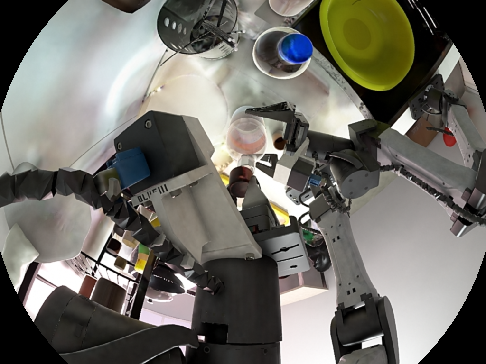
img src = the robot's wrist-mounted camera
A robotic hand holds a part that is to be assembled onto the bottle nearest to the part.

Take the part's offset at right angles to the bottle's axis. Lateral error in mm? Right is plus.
-5.3 mm
